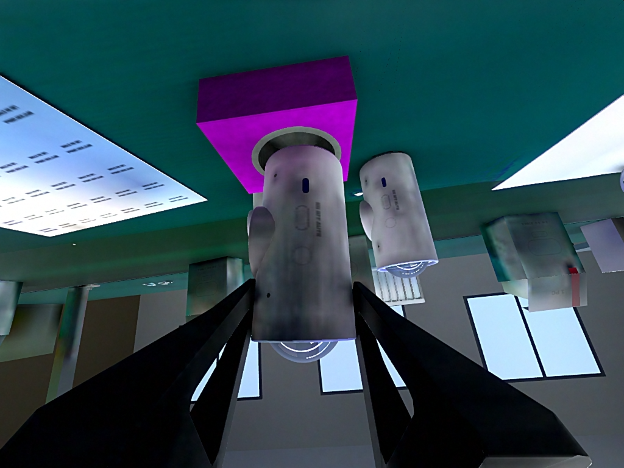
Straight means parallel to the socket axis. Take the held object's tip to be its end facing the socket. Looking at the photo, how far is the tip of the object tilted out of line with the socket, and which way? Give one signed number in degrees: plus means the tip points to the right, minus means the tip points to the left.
4.8°
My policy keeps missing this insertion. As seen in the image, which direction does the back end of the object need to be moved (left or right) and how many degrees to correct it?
Right, 4.8 degrees
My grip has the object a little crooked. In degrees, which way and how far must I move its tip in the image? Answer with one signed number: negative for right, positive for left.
4.8°
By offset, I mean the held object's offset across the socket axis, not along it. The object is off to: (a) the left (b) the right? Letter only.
b
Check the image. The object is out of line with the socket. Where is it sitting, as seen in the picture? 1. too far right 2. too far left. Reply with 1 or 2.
1
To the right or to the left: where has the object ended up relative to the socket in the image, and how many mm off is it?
To the right, 3.4 mm
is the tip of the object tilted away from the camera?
yes
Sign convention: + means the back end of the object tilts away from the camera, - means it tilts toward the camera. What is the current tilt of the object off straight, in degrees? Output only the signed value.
-5.5
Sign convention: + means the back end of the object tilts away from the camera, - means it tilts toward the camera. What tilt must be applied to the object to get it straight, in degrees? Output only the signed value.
+5.5
